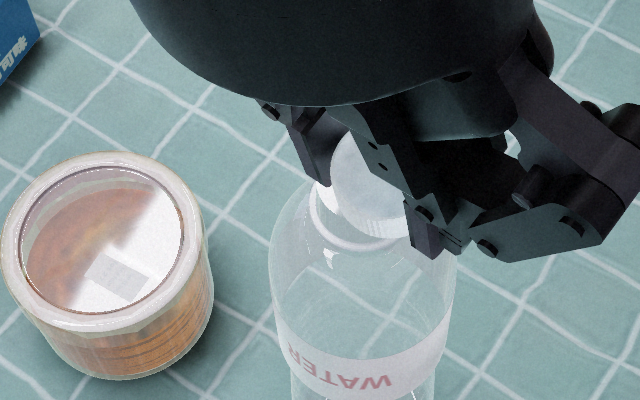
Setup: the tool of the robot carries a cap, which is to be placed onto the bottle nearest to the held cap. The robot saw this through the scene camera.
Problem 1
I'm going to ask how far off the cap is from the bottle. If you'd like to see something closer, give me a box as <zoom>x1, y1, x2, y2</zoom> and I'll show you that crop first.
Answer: <zoom>280, 100, 520, 340</zoom>
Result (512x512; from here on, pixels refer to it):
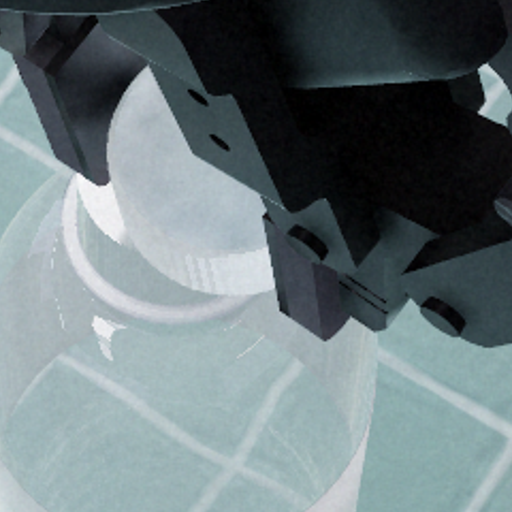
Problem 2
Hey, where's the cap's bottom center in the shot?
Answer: (236, 183)
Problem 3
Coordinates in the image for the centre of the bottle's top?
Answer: (175, 169)
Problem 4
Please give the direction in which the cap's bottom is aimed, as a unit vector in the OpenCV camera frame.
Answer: [0.14, 0.35, 0.93]
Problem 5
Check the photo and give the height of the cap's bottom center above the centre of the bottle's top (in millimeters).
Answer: 4.8 mm
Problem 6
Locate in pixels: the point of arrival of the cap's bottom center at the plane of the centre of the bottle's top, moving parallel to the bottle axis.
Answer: (235, 201)
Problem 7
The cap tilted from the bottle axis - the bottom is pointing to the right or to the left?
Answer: Right
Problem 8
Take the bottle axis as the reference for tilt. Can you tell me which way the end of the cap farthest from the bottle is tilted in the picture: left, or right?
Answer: Left
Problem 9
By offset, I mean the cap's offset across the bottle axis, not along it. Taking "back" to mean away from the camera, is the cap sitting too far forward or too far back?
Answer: too far forward
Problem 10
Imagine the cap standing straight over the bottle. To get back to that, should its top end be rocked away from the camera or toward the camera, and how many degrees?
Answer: Away from the camera, 8 degrees.
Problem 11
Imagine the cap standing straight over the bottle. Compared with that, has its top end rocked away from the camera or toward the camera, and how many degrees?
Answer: Toward the camera, 8 degrees.
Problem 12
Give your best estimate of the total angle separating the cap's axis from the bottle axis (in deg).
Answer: 10°
